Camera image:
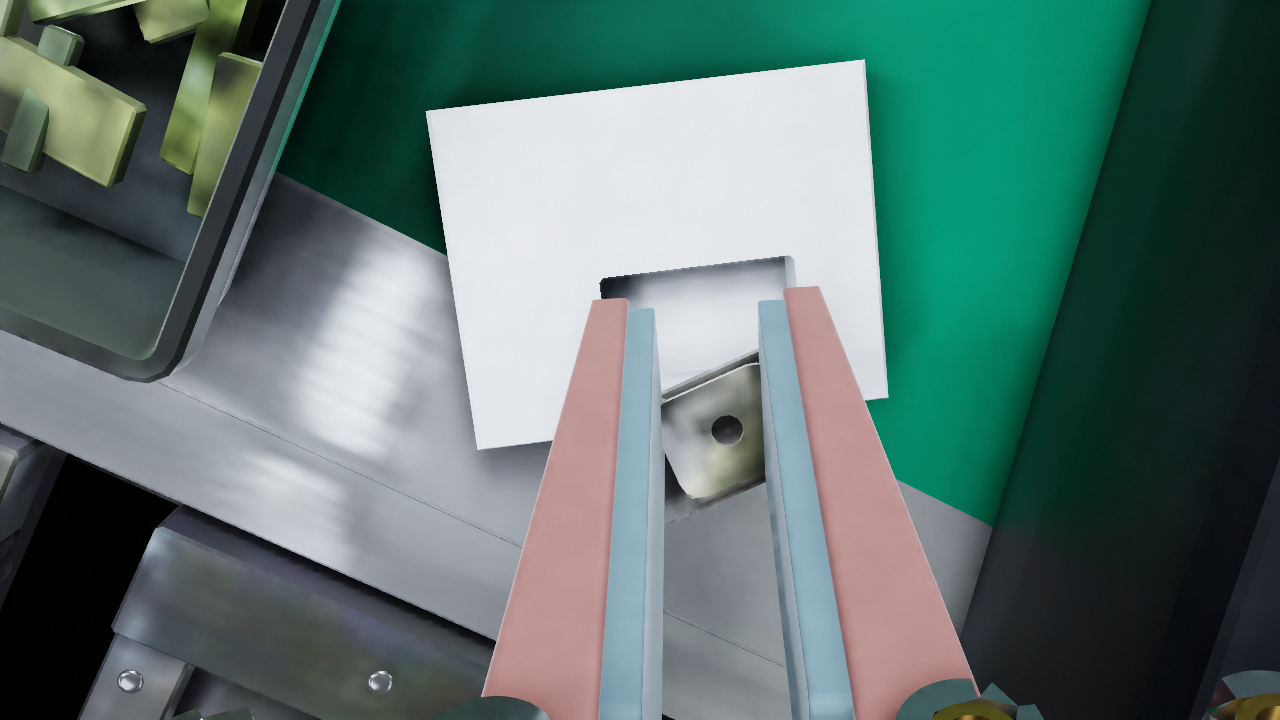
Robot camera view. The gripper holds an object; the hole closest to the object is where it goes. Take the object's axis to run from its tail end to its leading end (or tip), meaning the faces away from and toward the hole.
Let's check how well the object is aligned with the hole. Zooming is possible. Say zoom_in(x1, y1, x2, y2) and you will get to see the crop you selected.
zoom_in(470, 250, 910, 690)
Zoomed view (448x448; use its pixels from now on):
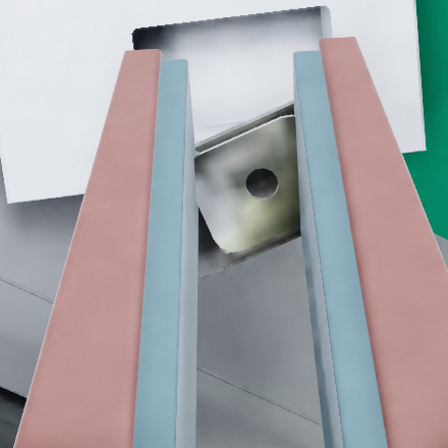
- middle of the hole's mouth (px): [237, 76]
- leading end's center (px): [257, 181]
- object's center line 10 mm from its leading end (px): [258, 194]
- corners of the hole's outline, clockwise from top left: [131, 29], [329, 4], [339, 121], [145, 146]
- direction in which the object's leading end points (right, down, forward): [0.06, -0.09, 0.99]
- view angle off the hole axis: 12°
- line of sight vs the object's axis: 9°
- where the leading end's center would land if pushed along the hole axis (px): [237, 140]
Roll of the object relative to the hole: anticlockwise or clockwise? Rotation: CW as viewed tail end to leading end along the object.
anticlockwise
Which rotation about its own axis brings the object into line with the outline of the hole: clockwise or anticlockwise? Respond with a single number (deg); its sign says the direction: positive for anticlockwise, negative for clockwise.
-18
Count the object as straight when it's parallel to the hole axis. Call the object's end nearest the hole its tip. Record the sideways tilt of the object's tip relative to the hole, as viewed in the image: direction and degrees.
Right, 7°
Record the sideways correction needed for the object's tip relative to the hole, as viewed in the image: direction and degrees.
Left, 7°
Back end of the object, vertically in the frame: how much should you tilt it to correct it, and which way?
7°, down
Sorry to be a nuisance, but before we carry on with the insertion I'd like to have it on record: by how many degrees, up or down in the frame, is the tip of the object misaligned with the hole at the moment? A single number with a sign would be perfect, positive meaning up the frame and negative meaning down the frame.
-7°
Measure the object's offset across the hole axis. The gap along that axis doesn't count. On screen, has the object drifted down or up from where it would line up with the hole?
Down
